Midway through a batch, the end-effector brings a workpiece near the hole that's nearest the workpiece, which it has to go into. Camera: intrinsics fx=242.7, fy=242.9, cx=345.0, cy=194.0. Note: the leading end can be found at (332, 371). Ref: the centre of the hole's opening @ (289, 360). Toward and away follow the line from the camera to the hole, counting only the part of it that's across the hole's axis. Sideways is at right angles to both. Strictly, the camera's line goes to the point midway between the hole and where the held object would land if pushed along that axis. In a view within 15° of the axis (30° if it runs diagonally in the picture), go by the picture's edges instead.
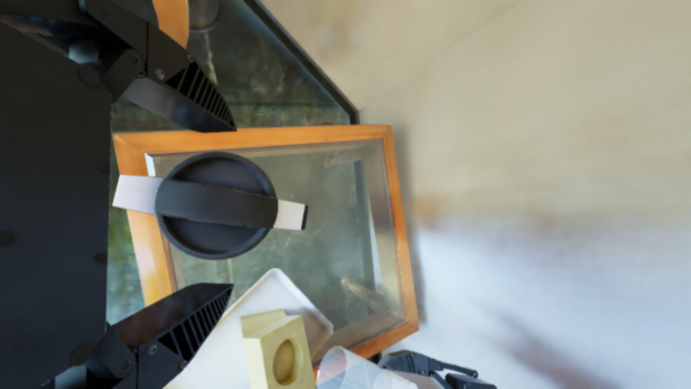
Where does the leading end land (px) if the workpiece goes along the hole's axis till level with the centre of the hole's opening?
(284, 366)
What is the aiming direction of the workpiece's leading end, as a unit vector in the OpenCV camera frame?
[-0.78, 0.10, 0.62]
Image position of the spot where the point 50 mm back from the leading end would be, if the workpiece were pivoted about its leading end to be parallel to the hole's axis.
(360, 374)
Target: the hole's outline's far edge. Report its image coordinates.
(302, 362)
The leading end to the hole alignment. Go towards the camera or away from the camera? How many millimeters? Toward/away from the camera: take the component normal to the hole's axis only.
Unclear from this view: somewhere between 1 mm towards and 10 mm away. A closer look or another angle would help.
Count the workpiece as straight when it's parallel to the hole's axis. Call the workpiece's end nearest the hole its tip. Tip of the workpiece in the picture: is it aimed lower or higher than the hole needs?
higher
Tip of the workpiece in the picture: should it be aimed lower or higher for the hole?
lower
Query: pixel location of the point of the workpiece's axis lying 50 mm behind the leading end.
(360, 384)
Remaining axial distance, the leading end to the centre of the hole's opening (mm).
Can't tell exactly at this size: about 60 to 113 mm. A closer look would settle it.
